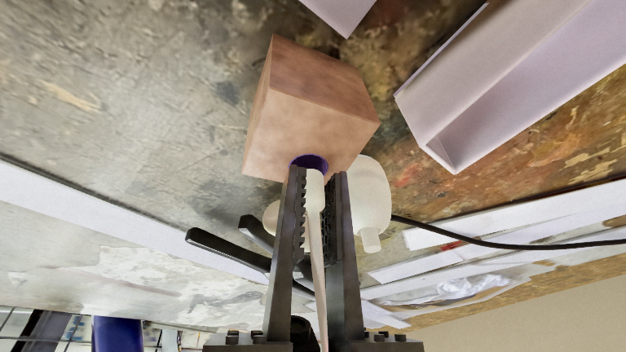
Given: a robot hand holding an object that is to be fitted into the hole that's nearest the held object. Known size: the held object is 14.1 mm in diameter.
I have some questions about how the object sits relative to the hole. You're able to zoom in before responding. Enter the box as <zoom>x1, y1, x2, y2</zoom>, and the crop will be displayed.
<zoom>250, 120, 400, 270</zoom>
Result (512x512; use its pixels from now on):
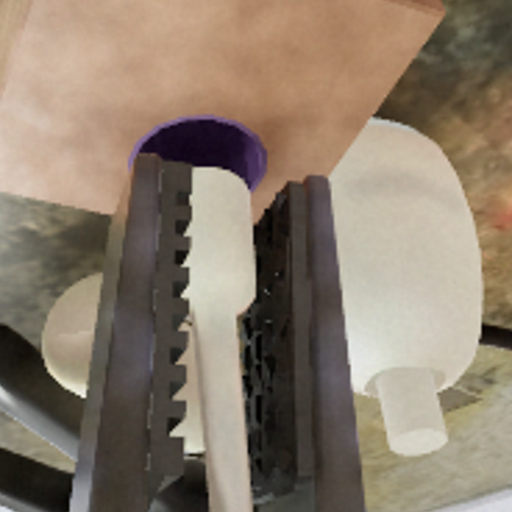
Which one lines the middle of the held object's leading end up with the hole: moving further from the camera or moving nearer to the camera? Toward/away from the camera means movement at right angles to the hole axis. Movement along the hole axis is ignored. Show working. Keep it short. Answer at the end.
Leading end at (202, 200), hole at (198, 166)
Gap along the axis ≈ 5.2 mm
Pushed straight in, it lands at (199, 175)
Its miss has a component of 8.9 px further from the camera
Scale that way ≈ 4.59 px/mm
Offset = 8.9 / 4.59 = 1.9 mm
Answer: Nearer
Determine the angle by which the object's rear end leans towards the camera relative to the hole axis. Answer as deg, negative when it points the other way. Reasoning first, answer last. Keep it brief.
Leading end at (202, 200)
30 mm back along its center line: (217, 376)
If it were straight, that would be at (217, 377)
The difference has a component of 1.5 px nearer to the camera
At about 4.19 px/mm, that's 1.5 / 4.19 = 0.4 mm
Its rear end leans asin(0.4 / 30) = 1° that way, so its leading end points further from the camera
Answer: 1
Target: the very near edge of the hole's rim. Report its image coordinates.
(193, 119)
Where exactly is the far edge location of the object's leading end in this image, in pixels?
(204, 232)
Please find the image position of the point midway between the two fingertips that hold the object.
(213, 207)
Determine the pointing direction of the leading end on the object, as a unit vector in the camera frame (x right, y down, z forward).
[-0.08, -0.72, 0.68]
